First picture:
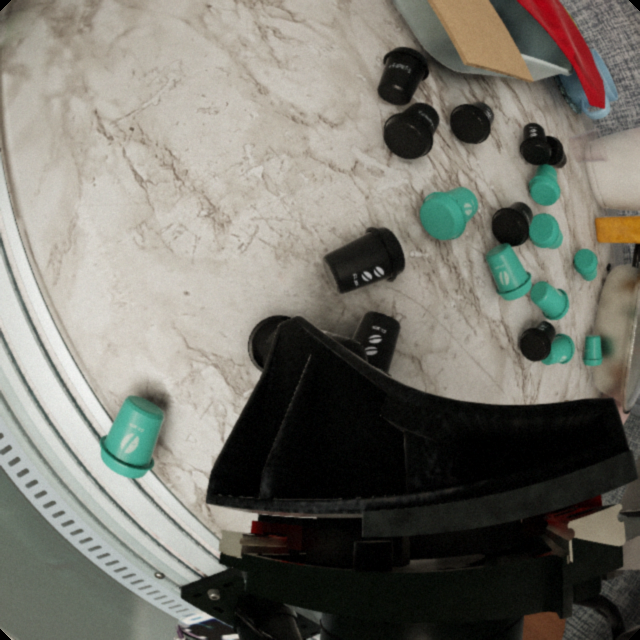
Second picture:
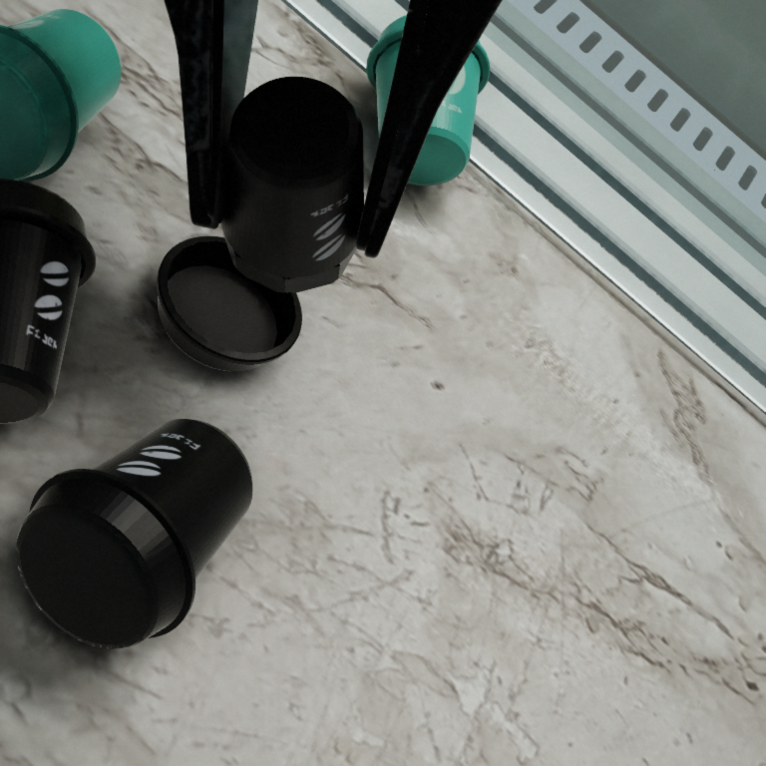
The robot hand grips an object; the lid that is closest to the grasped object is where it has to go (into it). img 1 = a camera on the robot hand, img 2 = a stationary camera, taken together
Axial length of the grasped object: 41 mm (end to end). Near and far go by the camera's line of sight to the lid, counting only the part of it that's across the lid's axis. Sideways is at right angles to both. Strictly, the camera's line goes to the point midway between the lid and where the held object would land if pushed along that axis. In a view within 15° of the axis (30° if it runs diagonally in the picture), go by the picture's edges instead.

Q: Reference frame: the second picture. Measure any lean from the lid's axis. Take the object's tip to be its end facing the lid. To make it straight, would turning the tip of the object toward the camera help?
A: Yes

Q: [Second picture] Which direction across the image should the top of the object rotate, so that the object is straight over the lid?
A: Right

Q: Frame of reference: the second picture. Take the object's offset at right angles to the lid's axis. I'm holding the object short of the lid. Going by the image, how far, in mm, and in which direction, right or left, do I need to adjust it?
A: 3 mm, left
